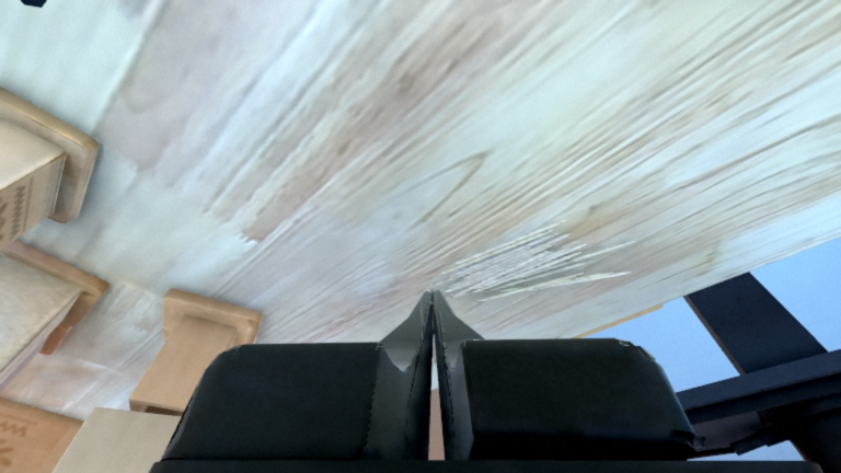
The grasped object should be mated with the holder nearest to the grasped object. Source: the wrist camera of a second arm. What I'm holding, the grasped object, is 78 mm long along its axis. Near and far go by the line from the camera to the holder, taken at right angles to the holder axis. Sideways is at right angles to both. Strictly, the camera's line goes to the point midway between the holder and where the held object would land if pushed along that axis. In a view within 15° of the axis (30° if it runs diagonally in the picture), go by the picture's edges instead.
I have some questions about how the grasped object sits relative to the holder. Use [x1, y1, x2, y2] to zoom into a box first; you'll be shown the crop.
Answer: [90, 303, 260, 473]
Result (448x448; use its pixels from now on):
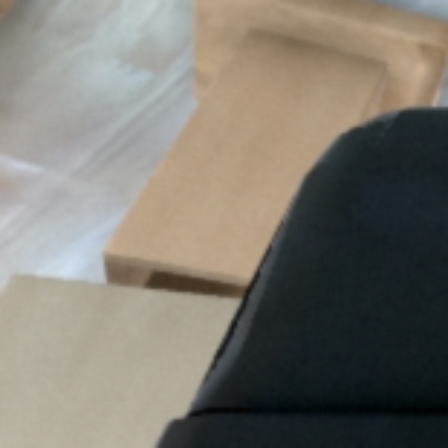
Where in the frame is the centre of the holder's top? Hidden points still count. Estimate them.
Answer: (192, 297)
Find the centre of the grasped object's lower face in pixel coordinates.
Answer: (148, 328)
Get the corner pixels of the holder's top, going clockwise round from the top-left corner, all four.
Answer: (98, 251), (282, 284), (273, 337), (107, 310)
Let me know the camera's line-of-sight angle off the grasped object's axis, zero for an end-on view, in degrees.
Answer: 73°
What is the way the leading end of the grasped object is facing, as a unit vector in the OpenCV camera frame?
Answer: [-0.06, -0.66, 0.75]
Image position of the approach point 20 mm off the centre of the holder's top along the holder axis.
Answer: (129, 411)
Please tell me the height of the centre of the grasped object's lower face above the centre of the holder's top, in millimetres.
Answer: 4.5 mm
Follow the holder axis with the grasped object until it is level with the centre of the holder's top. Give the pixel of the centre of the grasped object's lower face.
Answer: (162, 304)
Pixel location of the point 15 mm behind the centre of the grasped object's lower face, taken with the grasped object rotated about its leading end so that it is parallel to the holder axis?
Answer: (99, 414)
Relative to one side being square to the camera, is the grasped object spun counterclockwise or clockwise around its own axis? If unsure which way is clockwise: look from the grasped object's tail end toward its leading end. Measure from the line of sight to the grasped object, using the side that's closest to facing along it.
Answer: Counterclockwise
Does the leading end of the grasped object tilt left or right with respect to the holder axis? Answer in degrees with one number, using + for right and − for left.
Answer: -4
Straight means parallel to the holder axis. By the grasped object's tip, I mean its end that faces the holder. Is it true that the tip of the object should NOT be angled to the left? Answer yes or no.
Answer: yes
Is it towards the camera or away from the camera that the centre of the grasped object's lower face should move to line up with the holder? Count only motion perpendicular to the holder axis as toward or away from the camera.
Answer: Towards
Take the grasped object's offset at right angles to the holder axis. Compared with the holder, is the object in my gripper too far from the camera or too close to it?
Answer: It's too far from the camera.
